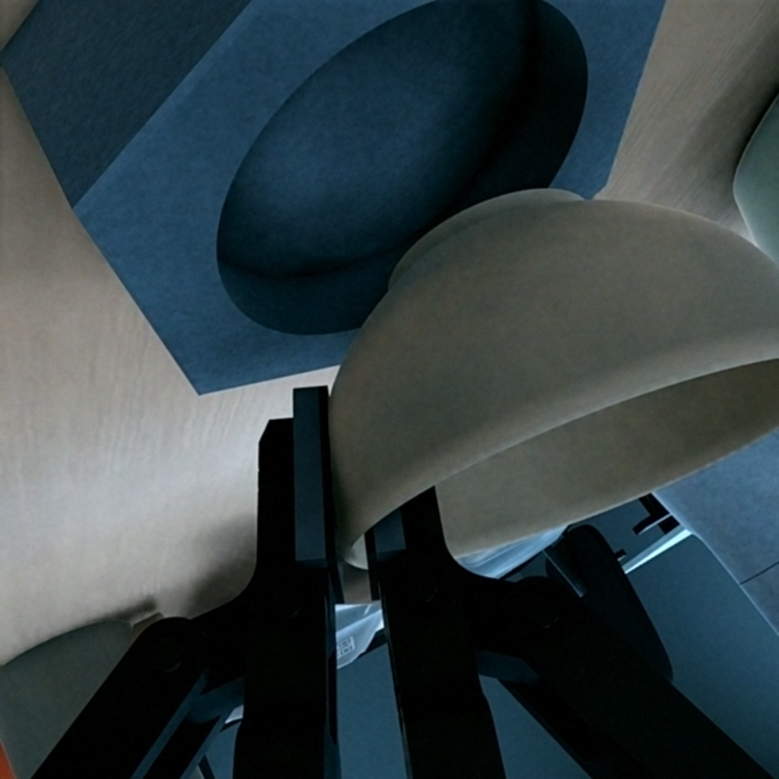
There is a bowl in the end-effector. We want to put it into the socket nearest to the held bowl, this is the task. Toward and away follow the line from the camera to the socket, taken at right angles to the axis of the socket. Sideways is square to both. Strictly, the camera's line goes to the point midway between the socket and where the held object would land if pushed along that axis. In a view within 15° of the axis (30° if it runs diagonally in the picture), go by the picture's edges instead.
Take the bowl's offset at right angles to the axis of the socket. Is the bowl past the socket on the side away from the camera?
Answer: Yes
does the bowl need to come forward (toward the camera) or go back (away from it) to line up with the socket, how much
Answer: forward, 26.3 mm
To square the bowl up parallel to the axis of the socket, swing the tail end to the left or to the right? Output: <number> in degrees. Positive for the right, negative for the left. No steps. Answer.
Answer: 12
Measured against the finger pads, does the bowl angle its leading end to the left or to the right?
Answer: Left
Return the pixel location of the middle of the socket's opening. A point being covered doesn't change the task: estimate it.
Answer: (412, 195)
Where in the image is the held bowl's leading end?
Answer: (490, 262)
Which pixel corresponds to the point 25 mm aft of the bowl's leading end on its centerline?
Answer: (532, 359)
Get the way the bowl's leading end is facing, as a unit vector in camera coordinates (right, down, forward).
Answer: [-0.31, -0.88, 0.37]
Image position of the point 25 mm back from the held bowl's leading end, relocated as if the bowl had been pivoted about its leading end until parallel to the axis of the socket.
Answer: (555, 346)
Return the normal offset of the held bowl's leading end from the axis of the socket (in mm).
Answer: 26.7
